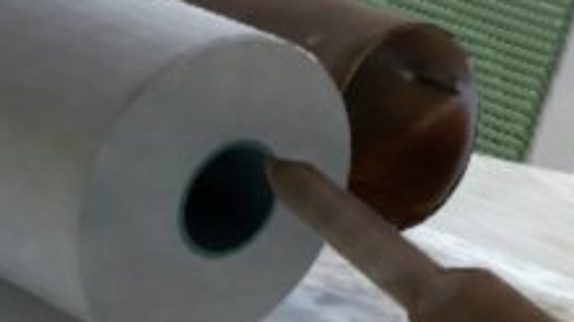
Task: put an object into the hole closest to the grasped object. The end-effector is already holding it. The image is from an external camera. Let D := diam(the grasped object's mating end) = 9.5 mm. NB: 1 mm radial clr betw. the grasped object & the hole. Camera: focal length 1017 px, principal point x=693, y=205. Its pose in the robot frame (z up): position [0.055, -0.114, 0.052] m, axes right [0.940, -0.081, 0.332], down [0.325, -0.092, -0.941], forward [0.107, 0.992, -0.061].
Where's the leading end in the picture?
x=259, y=154
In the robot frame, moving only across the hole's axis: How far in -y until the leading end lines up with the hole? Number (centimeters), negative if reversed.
0.02
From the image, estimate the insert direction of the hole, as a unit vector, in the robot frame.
[-0.90, 0.43, 0.00]
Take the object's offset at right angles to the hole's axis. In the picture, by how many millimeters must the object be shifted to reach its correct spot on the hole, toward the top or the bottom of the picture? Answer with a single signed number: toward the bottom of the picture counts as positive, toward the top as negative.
+5.3 mm
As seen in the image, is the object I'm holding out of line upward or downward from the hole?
upward
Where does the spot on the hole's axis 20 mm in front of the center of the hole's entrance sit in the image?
x=386, y=269
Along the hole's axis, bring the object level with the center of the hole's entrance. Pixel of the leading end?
x=250, y=150
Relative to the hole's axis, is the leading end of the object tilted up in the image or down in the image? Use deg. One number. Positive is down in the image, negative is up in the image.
-11
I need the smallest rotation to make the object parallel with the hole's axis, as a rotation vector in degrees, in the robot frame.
[-4, -8, 11]
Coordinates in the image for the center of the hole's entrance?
x=232, y=199
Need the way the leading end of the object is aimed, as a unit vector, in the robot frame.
[-0.79, 0.59, 0.16]
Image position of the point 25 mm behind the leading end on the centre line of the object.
x=409, y=276
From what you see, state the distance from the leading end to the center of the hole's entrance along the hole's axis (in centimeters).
0.13 cm
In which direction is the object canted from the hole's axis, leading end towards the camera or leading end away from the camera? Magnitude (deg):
away, 9 degrees
